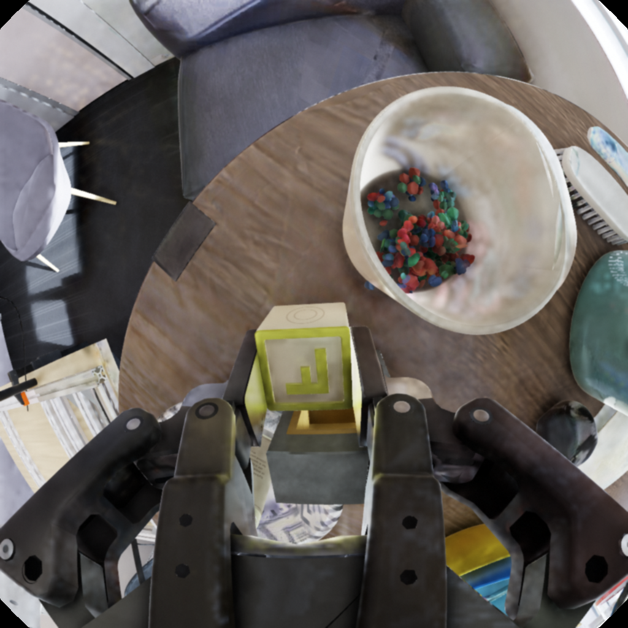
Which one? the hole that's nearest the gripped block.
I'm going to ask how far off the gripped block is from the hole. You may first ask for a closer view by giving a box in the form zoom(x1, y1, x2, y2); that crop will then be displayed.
zoom(240, 260, 480, 500)
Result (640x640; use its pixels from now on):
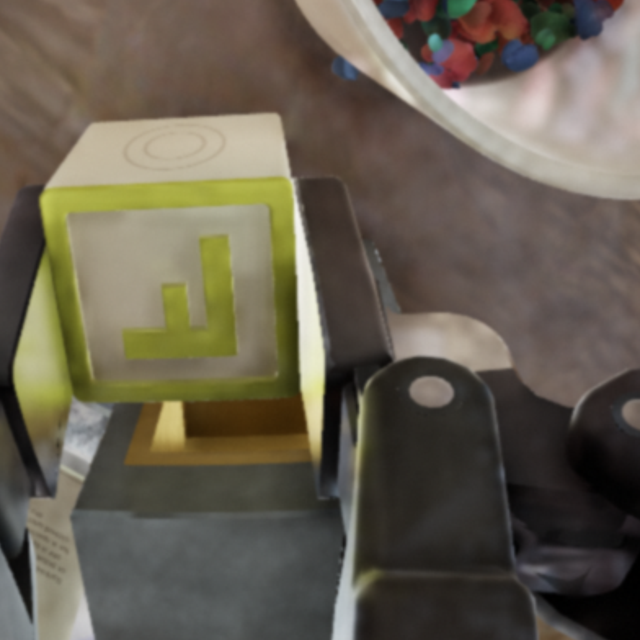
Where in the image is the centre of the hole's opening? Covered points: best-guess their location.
(262, 394)
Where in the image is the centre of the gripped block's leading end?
(193, 340)
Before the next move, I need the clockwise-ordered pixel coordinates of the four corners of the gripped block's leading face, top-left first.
(111, 293), (288, 287), (300, 399), (73, 403)
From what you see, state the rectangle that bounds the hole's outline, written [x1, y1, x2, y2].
[149, 345, 371, 452]
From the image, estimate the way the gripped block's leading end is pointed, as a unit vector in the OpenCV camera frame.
[0.07, 0.96, 0.28]
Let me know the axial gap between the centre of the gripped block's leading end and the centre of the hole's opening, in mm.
11.4 mm
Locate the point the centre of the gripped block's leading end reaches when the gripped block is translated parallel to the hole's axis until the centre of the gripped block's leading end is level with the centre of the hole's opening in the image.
(199, 409)
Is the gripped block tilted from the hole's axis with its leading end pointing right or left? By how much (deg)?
0 degrees
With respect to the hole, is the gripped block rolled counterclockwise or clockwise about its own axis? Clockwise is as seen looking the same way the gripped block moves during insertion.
Counterclockwise
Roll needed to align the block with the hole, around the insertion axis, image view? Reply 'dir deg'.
cw 2
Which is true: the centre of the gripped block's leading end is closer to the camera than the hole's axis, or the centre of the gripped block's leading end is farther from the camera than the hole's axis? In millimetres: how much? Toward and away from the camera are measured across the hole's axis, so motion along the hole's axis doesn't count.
Closer, 3.4 mm
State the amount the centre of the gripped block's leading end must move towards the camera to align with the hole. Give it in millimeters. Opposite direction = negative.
-3.4
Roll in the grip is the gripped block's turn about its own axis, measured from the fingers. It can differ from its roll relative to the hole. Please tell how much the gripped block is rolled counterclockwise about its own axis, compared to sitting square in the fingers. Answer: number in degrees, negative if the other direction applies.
-3
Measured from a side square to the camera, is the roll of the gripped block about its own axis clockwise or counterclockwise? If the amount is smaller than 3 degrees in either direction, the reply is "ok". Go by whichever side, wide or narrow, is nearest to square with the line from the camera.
Clockwise
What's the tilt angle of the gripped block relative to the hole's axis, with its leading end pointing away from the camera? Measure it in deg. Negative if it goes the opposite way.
+6
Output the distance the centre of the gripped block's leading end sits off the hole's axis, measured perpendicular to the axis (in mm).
10.2 mm
